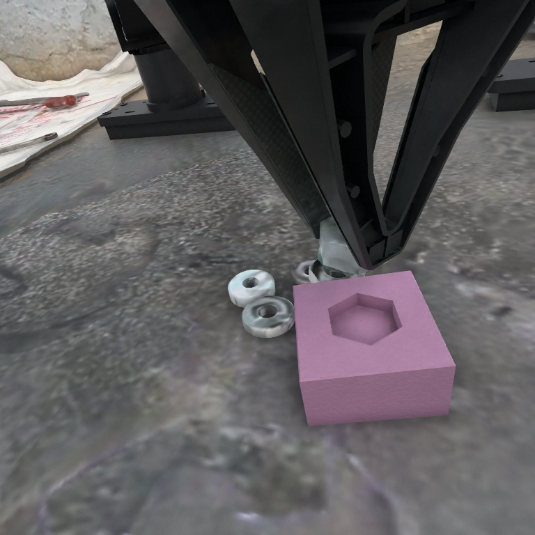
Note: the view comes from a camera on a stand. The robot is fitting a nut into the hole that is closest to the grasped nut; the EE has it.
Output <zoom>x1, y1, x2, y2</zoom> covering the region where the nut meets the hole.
<zoom>230, 180, 410, 360</zoom>
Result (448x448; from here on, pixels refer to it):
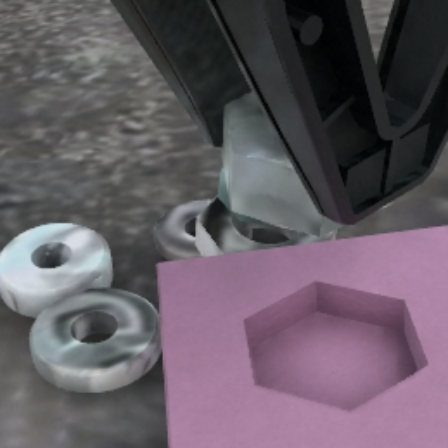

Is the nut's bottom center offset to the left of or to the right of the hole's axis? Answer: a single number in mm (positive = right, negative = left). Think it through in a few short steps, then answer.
Bottom at (303, 185), hole at (331, 341)
Gap along the axis ≈ 23.7 mm
Pushed straight in, it lands at (312, 326)
Its miss has a component of 18.8 px left
Scale that way ≈ 7.56 px/mm
Offset = 18.8 / 7.56 = 2.5 mm
So: -2.5

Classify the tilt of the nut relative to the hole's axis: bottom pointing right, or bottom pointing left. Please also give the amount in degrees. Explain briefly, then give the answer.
Bottom at (303, 185)
10 mm back along its center line: (309, 116)
If it were straight, that would be at (299, 115)
The difference has a component of 10.0 px right
At about 8.75 px/mm, that's 10.0 / 8.75 = 1.1 mm
Its rear end leans asin(1.1 / 10) = 6° that way, so its bottom points left
So: Left, 6°

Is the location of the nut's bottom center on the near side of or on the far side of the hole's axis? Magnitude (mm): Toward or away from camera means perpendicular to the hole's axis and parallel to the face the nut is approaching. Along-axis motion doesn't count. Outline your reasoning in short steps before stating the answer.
Bottom at (303, 185), hole at (331, 341)
Gap along the axis ≈ 23.7 mm
Pushed straight in, it lands at (312, 326)
Its miss has a component of 15.4 px to the far side
Scale that way ≈ 5.14 px/mm
Offset = 15.4 / 5.14 = 3.0 mm
So: Far side, 3.0 mm
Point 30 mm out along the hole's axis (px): (323, 155)
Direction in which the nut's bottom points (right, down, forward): [0.06, 0.78, 0.62]
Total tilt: 7°
